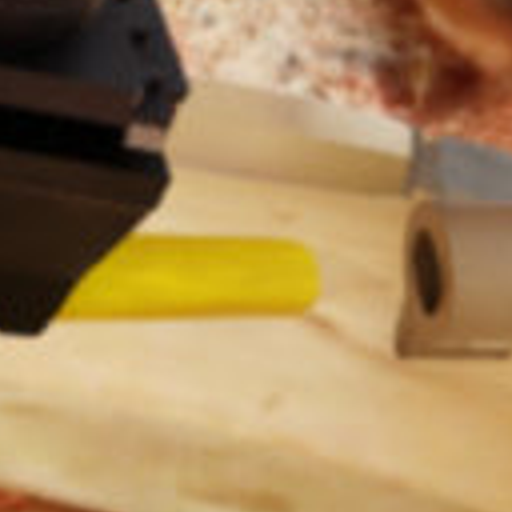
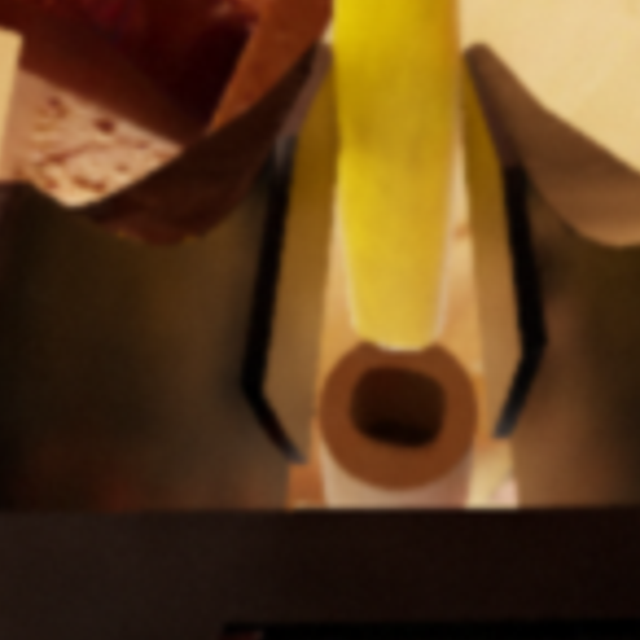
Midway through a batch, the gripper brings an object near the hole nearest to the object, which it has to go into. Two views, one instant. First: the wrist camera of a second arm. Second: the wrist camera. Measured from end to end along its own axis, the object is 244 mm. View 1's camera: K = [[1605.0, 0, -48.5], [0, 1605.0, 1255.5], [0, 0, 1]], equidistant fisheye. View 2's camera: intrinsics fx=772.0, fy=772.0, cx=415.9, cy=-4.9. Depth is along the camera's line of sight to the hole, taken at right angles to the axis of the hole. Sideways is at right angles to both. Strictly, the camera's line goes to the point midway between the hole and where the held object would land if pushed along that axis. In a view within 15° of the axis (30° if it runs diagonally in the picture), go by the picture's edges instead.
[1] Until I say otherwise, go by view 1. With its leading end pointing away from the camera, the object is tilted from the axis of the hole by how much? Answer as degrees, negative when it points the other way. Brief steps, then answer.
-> If it were straight, the object would be seen about 75° from end-on
It's seen about 72° from end-on
Its tail end leans 75 - 72 = 3° towards the camera, so its leading end points away from the camera
=> 3
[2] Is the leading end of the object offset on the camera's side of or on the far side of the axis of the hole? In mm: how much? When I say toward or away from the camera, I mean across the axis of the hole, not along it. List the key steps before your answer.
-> View 1: leading end at (315, 279), hole at (426, 272)
View 2: leading end at (397, 324), hole at (398, 405)
Let g be the gap along the axis, d the offset away from view 1's camera, and s the offset downward in view 1
s ≈ 1.8 mm
In view 1 it looks 31.3 mm out along the axis: 0.95 g + 0.33 d = 31.3
In view 2 it looks -0.2 mm across the axis (right is positive): 0.71 d - 0.71 s = -0.2
Solving: g = 32.4 mm, d = 1.5 mm
=> Far side, 1.5 mm
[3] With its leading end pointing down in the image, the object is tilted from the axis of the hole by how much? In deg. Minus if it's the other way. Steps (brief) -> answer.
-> Leading end at (315, 279)
50 mm back along its center line: (139, 277)
If it were straight, that would be at (138, 286)
The difference has a component of 8.7 px up in the image
At about 3.47 px/mm, that's 8.7 / 3.47 = 2.5 mm
Its tail end leans asin(2.5 / 50) = 3° that way, so its leading end points down in the image
=> 3
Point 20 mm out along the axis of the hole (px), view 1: (359, 272)
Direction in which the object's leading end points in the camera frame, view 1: [0.99, -0.11, 0.06]
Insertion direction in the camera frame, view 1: [0.99, -0.12, -0.02]
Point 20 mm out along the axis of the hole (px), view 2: (398, 362)
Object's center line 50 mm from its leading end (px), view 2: (397, 198)
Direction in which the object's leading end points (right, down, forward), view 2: [-0.01, 0.80, 0.61]
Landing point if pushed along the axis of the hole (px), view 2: (397, 396)
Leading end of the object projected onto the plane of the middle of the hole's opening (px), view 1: (425, 278)
